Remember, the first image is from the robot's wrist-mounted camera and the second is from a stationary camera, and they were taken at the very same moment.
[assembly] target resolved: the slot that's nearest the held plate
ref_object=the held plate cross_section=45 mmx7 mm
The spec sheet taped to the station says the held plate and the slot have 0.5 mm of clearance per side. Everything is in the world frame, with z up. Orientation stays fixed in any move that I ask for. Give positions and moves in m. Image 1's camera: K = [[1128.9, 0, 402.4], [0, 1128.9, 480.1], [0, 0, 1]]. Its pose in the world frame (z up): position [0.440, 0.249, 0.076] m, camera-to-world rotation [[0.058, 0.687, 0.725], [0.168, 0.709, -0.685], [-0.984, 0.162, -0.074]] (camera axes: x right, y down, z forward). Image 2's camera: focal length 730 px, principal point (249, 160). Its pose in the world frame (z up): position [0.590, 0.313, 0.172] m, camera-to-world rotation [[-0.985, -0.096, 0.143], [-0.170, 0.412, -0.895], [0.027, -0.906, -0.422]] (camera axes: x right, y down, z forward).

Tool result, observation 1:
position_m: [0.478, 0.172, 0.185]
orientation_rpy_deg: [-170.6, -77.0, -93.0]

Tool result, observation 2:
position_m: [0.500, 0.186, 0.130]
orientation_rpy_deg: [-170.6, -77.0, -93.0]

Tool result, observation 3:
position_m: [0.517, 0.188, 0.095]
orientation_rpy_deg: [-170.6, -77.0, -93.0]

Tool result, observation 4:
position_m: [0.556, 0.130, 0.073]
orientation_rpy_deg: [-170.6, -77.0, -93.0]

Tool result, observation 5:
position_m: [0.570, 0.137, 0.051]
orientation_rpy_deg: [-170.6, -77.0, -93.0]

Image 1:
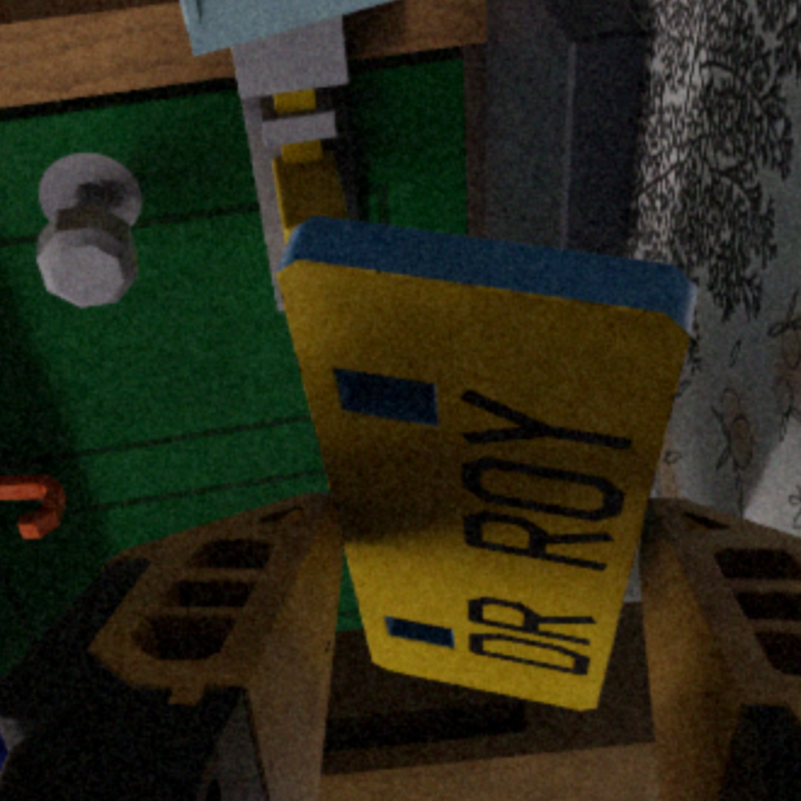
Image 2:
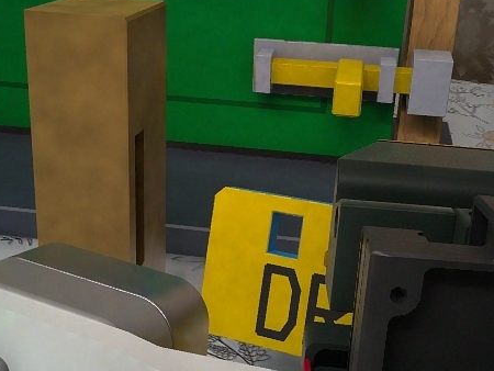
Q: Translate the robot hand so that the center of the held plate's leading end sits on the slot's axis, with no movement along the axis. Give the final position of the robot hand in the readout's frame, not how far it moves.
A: [0.570, 0.132, 0.065]

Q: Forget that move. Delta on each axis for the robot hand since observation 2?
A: [0.070, -0.049, -0.079]
